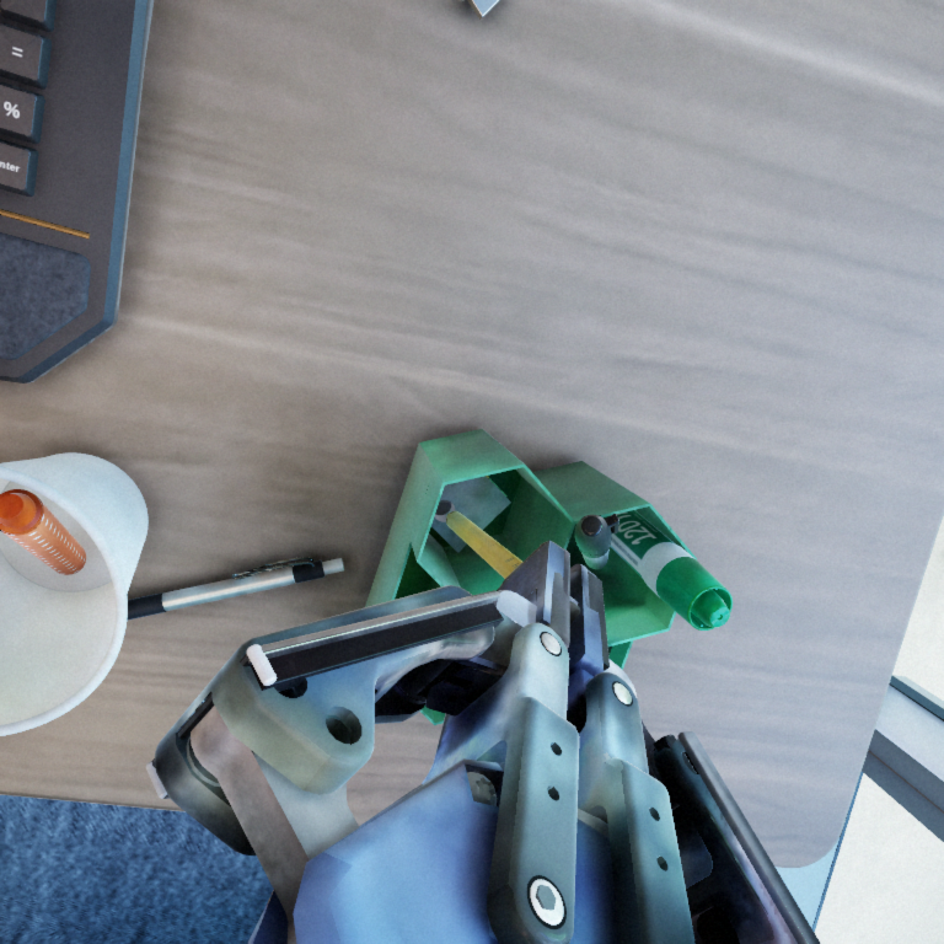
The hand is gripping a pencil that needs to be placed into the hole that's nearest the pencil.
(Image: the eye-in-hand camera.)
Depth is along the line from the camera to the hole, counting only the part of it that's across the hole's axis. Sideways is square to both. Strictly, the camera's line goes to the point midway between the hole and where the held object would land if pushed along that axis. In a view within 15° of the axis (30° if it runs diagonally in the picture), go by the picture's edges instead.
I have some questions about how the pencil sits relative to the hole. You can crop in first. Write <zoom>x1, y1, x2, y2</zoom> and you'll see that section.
<zoom>370, 440, 500, 570</zoom>
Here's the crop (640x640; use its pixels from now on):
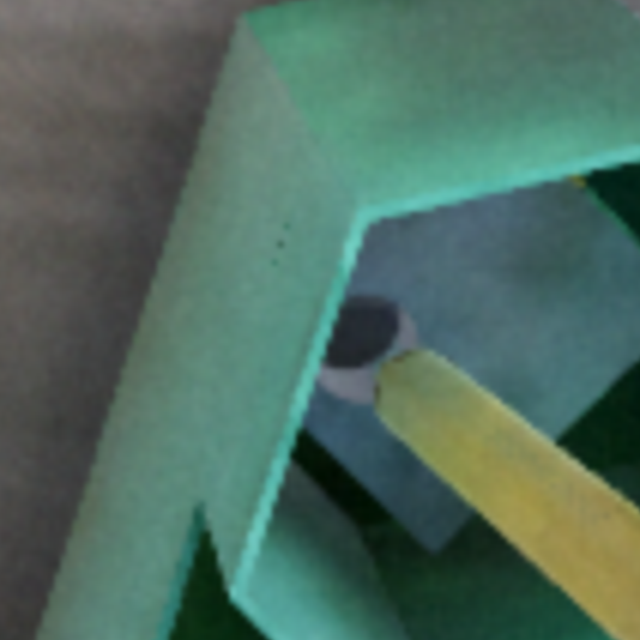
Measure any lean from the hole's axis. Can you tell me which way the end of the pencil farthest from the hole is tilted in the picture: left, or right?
Right
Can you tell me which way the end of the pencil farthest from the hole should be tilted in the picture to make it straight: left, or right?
Left
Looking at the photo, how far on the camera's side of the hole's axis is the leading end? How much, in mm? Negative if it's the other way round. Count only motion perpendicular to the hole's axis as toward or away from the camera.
1.7
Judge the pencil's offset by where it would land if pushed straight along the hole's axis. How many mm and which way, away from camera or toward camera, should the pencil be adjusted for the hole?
1.7 mm away from the camera.
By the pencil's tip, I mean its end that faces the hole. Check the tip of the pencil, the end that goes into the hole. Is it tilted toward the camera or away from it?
Away from it
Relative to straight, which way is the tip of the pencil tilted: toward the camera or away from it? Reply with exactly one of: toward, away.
away
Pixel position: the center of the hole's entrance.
(364, 348)
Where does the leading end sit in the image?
(381, 362)
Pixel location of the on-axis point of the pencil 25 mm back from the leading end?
(440, 413)
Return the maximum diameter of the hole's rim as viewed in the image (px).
111
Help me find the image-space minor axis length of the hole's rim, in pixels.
106
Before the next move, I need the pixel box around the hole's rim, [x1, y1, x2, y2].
[308, 294, 419, 402]
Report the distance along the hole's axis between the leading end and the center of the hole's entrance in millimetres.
12.6 mm
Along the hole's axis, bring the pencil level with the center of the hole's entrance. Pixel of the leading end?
(362, 327)
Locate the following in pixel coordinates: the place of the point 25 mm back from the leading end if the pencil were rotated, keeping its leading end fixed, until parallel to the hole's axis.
(425, 440)
